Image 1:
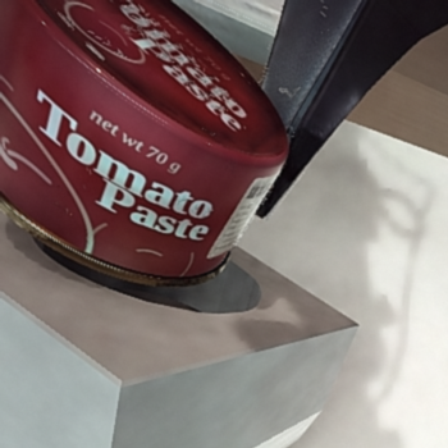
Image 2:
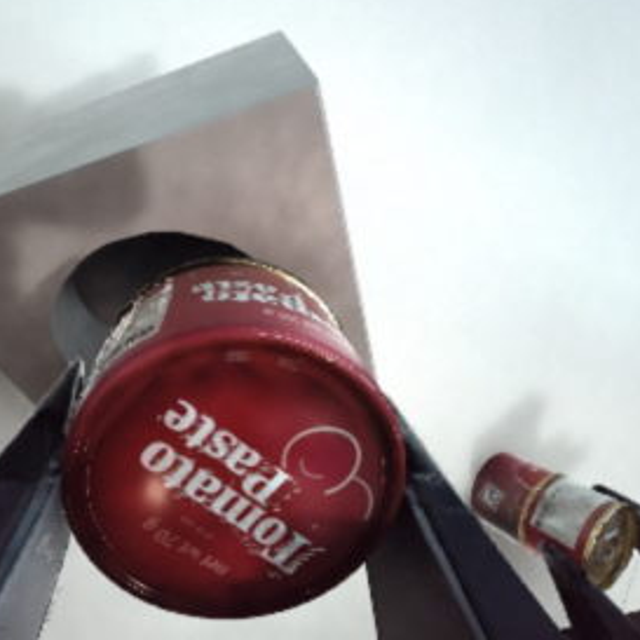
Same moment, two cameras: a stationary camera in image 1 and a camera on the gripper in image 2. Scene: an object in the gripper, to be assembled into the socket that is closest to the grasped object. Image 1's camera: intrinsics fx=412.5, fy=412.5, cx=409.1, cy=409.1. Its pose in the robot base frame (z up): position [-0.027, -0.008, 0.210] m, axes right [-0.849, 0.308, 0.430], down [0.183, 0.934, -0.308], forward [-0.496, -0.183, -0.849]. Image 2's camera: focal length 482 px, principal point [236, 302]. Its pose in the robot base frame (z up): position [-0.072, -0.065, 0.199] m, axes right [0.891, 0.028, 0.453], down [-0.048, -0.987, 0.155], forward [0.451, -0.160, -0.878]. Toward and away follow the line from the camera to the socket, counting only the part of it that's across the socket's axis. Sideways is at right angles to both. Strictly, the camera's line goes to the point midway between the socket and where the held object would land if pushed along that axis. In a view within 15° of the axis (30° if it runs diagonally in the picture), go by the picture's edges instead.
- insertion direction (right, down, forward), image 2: [-0.09, -0.64, 0.76]
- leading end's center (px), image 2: [226, 375]
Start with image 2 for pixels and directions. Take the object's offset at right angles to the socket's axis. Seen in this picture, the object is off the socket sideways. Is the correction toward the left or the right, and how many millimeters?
Toward the left, 11 mm
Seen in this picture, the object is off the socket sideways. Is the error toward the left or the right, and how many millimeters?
Toward the right, 11 mm
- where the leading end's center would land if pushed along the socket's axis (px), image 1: [113, 253]
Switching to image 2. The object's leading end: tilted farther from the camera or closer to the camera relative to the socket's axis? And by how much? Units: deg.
farther, 23°
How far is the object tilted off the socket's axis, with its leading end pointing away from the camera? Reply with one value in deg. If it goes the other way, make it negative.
23
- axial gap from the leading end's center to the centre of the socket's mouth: 14 mm
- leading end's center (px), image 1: [120, 200]
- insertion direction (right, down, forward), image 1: [-0.44, 0.78, 0.45]
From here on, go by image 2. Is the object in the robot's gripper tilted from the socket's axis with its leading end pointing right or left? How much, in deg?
right, 2°
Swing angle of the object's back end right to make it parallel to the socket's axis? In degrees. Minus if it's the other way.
2
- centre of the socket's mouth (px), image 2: [175, 332]
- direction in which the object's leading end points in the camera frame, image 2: [-0.05, -0.30, 0.95]
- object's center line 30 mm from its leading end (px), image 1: [162, 93]
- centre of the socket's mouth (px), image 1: [161, 261]
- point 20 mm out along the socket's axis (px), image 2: [174, 398]
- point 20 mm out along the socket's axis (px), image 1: [173, 191]
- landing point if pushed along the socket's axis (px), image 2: [222, 332]
